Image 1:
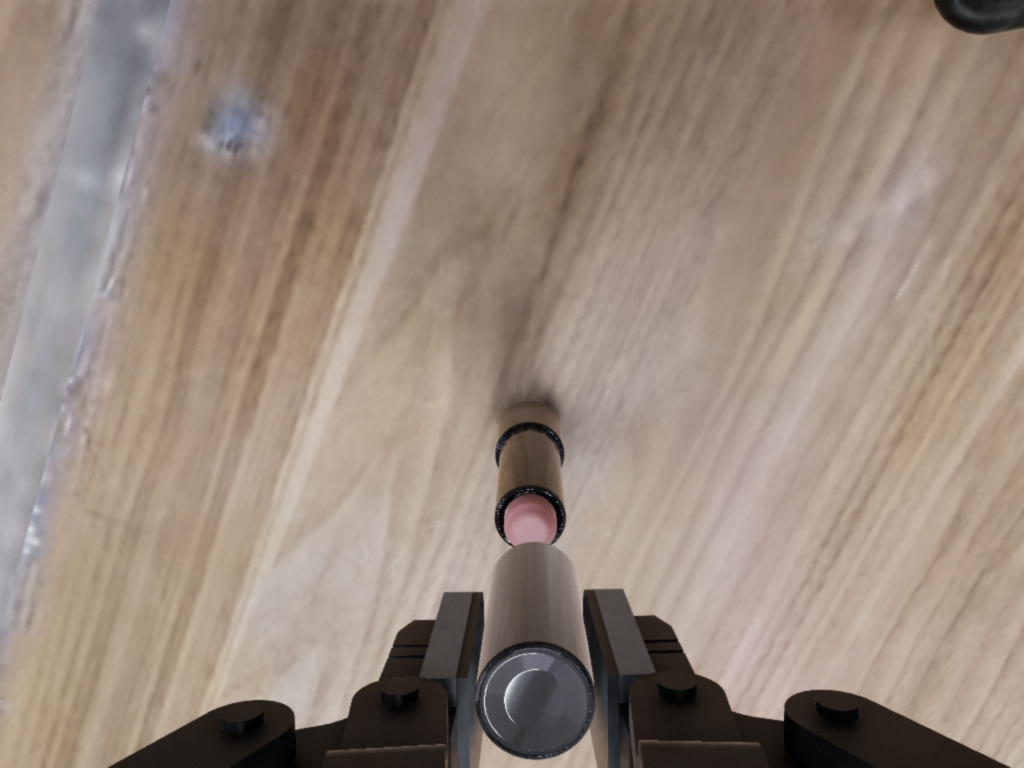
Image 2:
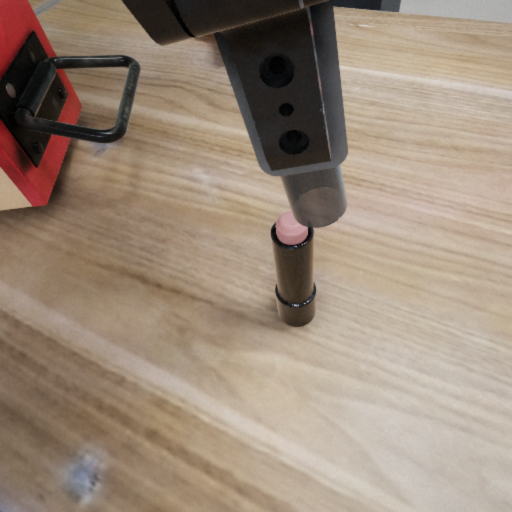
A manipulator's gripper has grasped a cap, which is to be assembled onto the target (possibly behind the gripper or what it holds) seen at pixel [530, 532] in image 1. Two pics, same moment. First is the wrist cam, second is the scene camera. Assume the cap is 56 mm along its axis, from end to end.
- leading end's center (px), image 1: [534, 584]
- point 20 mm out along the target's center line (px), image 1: [530, 577]
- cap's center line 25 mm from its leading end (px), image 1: [534, 627]
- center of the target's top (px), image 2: [291, 218]
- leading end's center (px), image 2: [319, 206]
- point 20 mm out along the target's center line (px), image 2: [288, 175]
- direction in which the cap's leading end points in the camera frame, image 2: [0.30, 0.57, 0.76]
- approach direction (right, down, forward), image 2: [0.11, 0.59, 0.80]
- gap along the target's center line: 5 mm
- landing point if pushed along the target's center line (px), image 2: [319, 216]
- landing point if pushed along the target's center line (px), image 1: [534, 573]
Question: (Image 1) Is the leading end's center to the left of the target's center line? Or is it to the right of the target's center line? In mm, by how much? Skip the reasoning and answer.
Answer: 1 mm right
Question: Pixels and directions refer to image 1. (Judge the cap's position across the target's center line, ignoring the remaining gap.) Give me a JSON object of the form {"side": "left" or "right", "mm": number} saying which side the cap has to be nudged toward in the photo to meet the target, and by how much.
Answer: {"side": "left", "mm": 1}
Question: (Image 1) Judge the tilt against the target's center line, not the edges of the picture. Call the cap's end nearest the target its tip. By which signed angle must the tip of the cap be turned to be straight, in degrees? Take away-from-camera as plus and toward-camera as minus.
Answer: -11°
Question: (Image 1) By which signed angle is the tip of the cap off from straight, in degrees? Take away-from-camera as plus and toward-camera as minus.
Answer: +11°
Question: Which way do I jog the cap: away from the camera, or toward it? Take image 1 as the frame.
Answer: toward
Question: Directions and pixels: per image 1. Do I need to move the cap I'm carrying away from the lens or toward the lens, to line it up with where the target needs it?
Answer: I need to move it toward the lens.
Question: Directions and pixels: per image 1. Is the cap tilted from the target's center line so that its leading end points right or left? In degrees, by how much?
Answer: 0°
